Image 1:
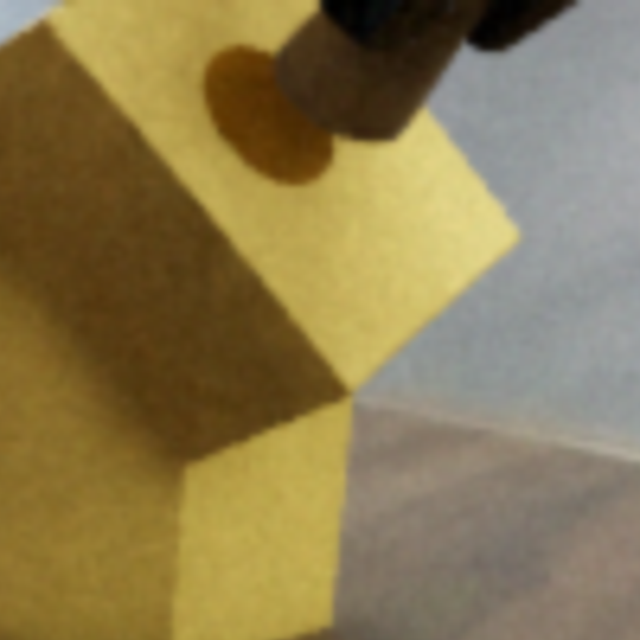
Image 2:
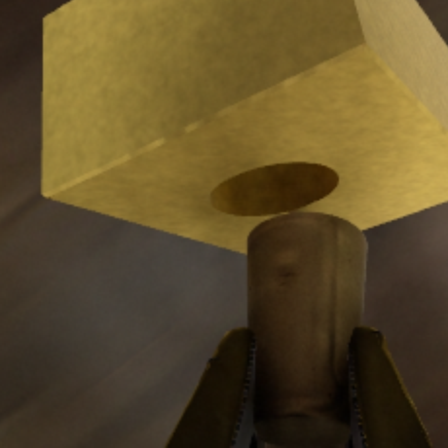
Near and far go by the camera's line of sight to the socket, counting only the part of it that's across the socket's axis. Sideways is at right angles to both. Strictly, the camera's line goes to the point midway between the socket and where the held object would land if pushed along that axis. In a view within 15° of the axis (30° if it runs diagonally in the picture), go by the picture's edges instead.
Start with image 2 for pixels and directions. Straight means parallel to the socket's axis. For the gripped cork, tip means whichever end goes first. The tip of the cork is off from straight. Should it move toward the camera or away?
toward

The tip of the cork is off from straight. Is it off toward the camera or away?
away

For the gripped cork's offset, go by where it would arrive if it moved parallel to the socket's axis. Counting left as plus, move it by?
3.9 mm

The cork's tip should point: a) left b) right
a

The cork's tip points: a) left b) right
b

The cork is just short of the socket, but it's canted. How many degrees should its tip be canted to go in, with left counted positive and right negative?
+11°
